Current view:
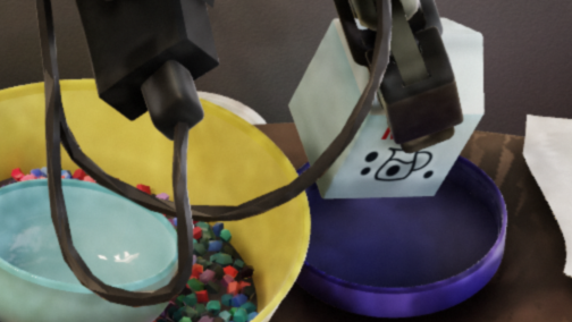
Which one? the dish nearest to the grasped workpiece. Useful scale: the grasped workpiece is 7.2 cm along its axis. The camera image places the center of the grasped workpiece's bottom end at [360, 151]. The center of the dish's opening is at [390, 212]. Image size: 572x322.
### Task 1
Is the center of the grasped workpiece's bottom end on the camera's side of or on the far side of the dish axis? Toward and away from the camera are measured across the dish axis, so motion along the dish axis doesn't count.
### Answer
far side

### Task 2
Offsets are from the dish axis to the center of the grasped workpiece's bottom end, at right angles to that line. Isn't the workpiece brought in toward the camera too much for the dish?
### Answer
No

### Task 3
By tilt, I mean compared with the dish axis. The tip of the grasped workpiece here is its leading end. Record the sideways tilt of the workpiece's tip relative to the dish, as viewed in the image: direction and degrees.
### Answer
Left, 20°

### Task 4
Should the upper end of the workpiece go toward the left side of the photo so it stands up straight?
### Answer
Yes

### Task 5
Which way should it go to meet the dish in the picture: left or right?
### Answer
Right

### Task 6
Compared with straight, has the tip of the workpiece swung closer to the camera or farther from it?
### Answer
farther

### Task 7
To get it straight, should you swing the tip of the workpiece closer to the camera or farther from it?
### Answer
closer

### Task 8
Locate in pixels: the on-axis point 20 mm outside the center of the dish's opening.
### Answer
[391, 174]

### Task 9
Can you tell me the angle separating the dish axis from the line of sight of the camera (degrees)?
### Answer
48 degrees

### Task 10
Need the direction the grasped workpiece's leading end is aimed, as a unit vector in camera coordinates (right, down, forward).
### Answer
[-0.31, 0.64, 0.70]

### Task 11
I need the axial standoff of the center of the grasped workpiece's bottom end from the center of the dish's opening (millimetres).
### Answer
14.2 mm

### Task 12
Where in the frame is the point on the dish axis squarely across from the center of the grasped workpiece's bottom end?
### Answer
[390, 185]

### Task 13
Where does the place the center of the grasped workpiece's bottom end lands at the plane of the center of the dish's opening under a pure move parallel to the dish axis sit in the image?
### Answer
[360, 177]
